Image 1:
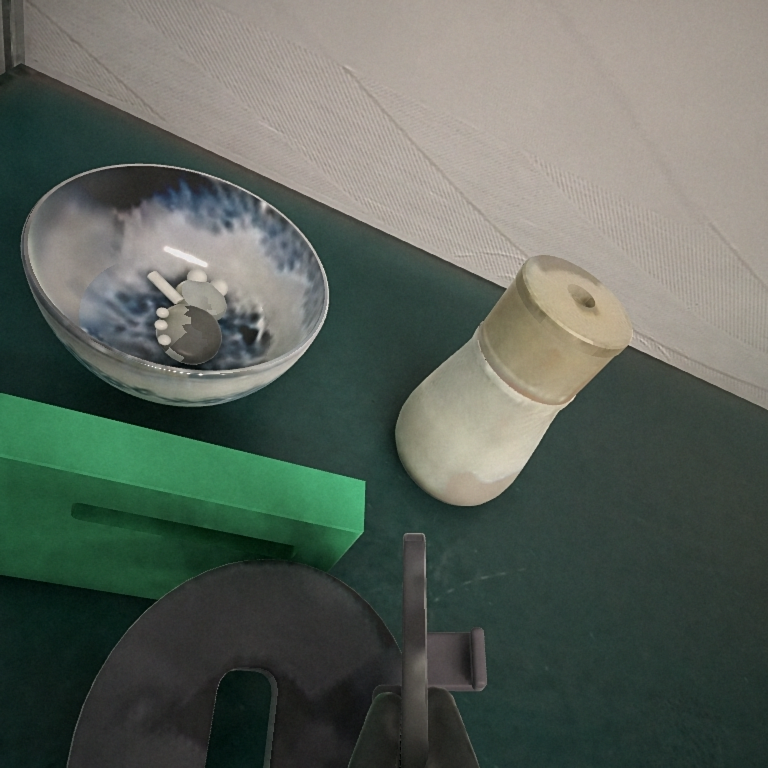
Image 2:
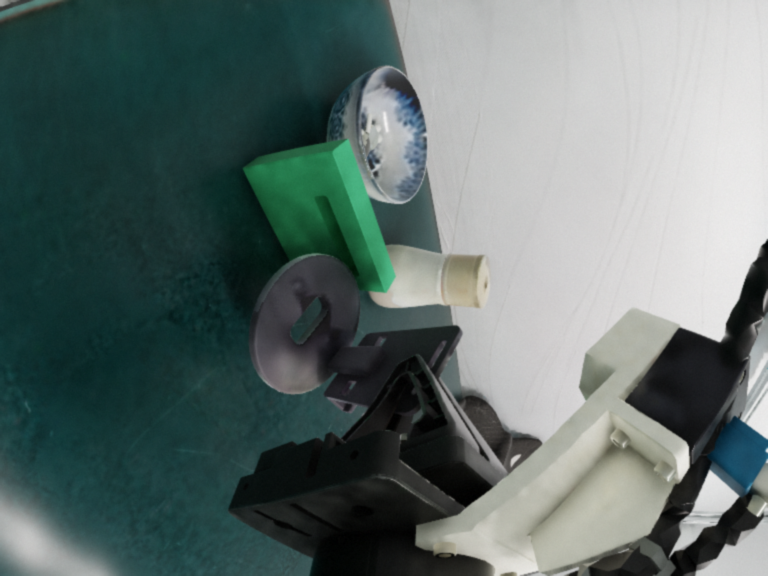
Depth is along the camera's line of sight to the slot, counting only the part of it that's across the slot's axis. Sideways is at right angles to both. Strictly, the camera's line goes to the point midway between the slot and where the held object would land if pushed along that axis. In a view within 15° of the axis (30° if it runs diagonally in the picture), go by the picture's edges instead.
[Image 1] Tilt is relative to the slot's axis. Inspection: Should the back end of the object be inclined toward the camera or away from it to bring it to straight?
The back end should be inclined 9° toward the camera.

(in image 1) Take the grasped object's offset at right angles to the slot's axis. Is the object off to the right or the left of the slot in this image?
The right

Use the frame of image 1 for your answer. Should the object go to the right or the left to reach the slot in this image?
The left

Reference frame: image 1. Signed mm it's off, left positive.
-27.6 mm

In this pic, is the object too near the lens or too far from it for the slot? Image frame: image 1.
Too far

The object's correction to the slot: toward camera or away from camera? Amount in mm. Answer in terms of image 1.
Toward camera, 2.6 mm.
